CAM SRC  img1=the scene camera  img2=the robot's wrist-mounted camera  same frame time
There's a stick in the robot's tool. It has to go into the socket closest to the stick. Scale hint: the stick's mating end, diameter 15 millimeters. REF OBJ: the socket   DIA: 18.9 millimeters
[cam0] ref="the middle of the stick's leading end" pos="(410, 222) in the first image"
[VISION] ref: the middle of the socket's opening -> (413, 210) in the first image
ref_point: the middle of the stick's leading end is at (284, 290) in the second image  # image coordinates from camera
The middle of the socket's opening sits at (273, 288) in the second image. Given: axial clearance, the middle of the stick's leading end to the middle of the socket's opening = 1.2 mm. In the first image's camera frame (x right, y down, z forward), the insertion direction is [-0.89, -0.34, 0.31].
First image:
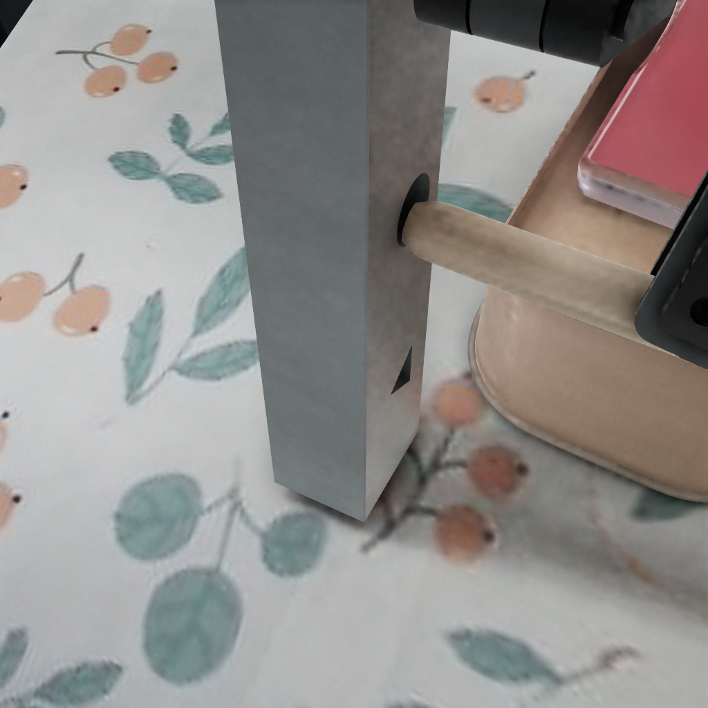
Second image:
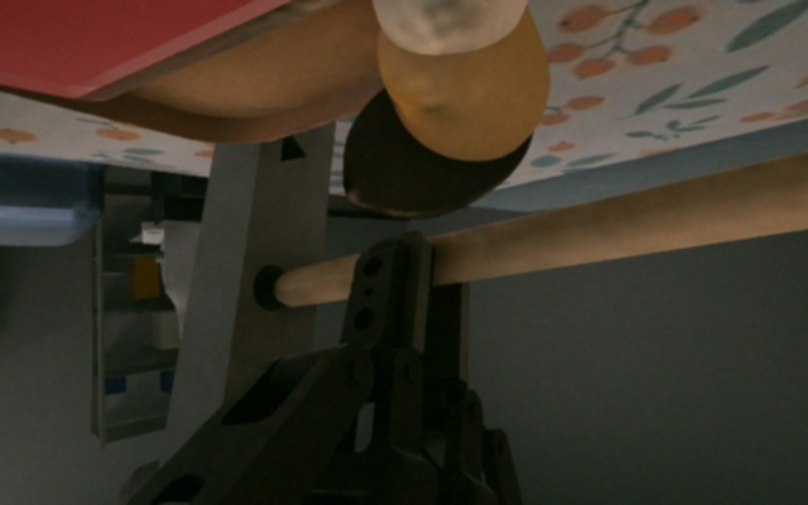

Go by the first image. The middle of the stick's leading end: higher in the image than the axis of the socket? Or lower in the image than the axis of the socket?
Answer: lower

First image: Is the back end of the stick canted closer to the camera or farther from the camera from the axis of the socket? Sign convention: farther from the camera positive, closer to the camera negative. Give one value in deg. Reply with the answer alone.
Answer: 5

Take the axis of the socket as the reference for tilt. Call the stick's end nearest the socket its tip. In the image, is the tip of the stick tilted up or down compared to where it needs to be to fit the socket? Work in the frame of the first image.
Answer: up

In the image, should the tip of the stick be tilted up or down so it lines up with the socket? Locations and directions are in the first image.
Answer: down

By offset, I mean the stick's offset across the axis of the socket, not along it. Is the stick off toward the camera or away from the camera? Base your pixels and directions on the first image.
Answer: toward the camera

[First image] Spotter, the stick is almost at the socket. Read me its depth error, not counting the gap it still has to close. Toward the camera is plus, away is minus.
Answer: +3.6 mm

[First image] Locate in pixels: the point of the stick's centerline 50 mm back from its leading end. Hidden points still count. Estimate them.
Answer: (610, 295)

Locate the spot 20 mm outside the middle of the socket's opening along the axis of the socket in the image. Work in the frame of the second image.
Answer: (308, 285)

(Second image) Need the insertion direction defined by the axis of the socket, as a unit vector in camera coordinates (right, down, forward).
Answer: [-0.82, 0.09, 0.57]

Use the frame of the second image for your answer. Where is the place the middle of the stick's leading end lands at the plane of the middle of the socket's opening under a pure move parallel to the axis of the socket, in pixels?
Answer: (282, 290)

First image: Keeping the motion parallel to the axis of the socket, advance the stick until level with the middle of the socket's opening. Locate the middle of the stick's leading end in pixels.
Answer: (405, 220)

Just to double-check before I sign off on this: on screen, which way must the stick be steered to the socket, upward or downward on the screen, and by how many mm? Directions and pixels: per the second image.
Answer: Upward, 1.2 mm

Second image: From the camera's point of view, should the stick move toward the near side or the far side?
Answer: Toward the near side.

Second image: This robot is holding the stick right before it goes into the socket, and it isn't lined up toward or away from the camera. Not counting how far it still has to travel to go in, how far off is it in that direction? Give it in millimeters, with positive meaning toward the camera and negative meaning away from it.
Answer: -4.5 mm
